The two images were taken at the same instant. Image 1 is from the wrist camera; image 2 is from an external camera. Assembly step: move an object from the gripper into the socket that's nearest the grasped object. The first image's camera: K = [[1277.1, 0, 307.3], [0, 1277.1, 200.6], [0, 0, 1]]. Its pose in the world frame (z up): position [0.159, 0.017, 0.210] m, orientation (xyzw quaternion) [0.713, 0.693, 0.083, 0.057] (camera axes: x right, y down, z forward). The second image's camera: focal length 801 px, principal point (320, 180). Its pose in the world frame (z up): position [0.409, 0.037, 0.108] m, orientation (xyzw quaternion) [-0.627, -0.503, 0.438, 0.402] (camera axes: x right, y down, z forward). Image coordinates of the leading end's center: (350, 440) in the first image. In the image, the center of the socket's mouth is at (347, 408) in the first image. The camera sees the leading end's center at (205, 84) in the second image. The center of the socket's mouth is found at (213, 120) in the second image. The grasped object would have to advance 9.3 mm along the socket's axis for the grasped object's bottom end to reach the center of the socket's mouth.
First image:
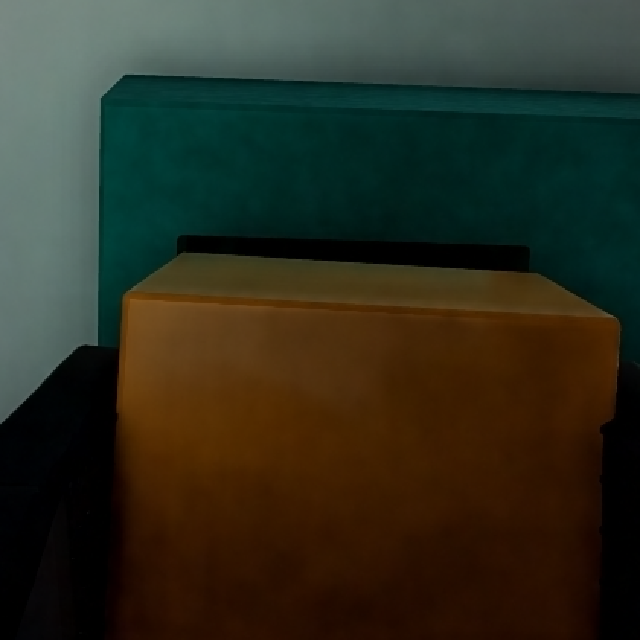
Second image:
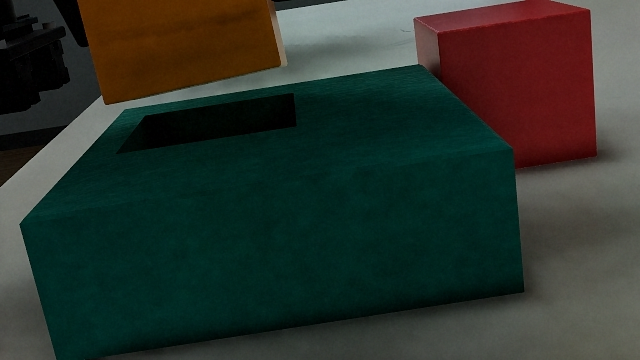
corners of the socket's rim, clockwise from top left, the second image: (145, 115), (294, 92), (296, 126), (115, 154)
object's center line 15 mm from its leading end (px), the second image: (190, 22)

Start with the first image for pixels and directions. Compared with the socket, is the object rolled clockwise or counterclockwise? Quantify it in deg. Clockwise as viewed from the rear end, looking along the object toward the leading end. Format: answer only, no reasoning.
1° clockwise

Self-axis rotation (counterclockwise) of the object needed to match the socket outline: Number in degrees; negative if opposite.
1
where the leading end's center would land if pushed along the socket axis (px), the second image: (212, 120)
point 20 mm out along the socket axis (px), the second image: (198, 39)
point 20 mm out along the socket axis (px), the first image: (360, 477)

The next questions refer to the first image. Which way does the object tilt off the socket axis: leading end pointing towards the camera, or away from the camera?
away

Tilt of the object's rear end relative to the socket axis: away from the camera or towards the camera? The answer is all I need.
towards
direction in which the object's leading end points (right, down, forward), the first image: [0.02, -0.04, 1.00]
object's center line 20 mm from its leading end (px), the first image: (352, 487)
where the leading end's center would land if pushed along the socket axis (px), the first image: (344, 411)

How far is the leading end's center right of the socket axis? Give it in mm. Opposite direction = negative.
-0.3

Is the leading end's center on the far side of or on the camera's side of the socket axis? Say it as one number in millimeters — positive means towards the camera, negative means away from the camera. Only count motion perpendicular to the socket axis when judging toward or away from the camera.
-0.3

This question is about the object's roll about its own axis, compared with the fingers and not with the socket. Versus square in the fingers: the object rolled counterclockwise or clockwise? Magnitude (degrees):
1° clockwise
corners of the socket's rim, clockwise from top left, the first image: (177, 234), (531, 246), (506, 571), (169, 564)

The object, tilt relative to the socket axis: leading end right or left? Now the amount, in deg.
2° right

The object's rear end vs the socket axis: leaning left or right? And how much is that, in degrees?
2° left
